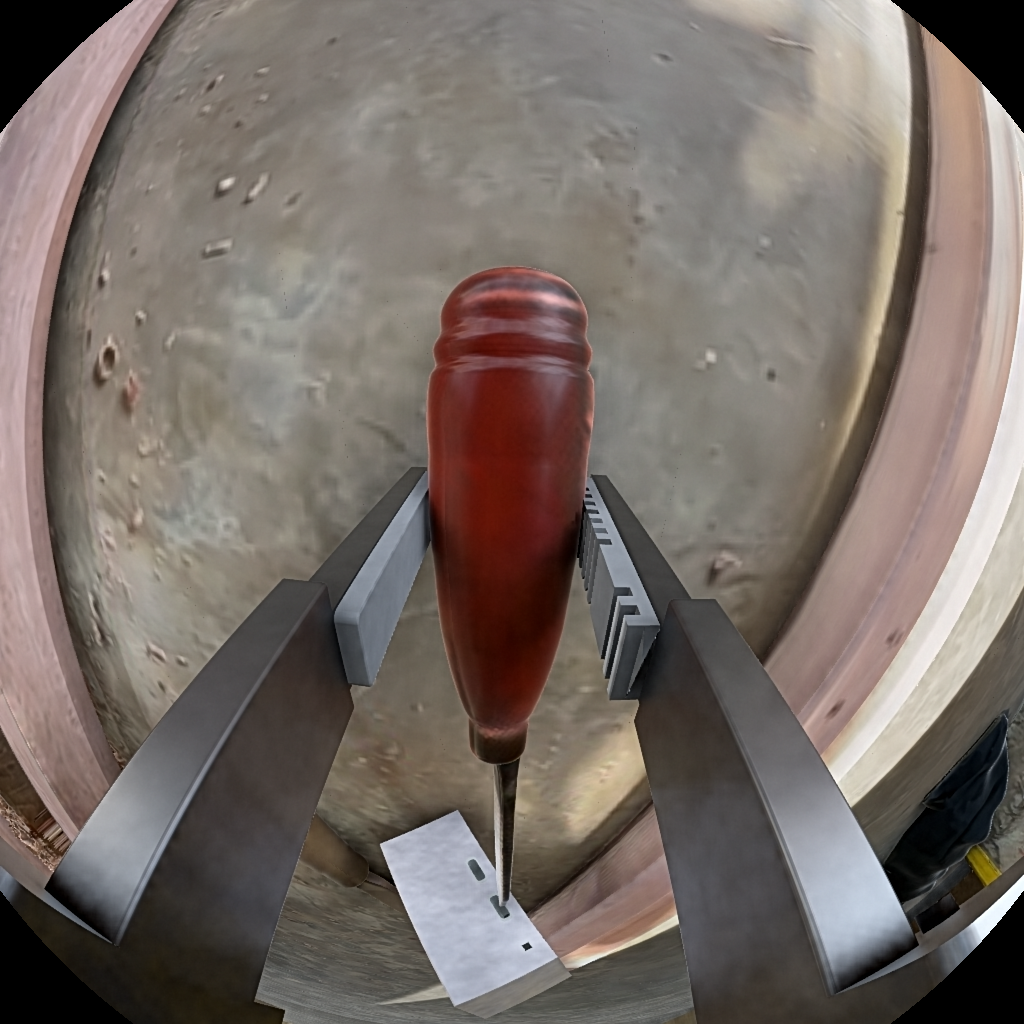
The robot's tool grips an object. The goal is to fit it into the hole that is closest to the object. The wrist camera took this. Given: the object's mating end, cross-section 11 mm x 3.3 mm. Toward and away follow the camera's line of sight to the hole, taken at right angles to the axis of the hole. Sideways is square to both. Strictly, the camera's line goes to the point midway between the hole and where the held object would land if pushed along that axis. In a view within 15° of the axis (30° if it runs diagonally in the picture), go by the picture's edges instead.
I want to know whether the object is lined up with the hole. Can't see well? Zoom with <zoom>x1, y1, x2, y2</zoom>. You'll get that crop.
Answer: <zoom>440, 840, 550, 950</zoom>
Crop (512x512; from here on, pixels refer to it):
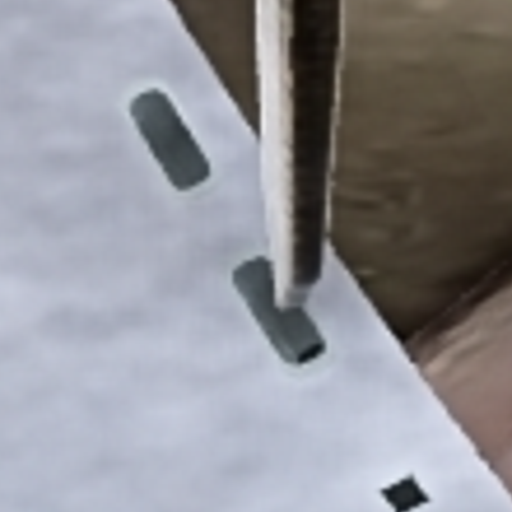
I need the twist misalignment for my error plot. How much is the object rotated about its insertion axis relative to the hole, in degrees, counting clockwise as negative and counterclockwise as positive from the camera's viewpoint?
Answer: -15.1°
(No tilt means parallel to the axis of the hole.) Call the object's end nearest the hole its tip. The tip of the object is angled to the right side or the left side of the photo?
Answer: It is angled to the left side.
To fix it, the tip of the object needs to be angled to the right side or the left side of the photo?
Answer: It needs to be angled to the right side.
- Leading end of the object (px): [291, 302]
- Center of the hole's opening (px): [277, 310]
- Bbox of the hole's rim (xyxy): [232, 257, 325, 365]
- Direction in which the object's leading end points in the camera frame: [-0.03, 0.98, 0.19]
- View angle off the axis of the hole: 24.9 degrees
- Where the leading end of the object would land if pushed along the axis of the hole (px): [296, 309]
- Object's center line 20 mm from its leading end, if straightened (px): [229, 216]
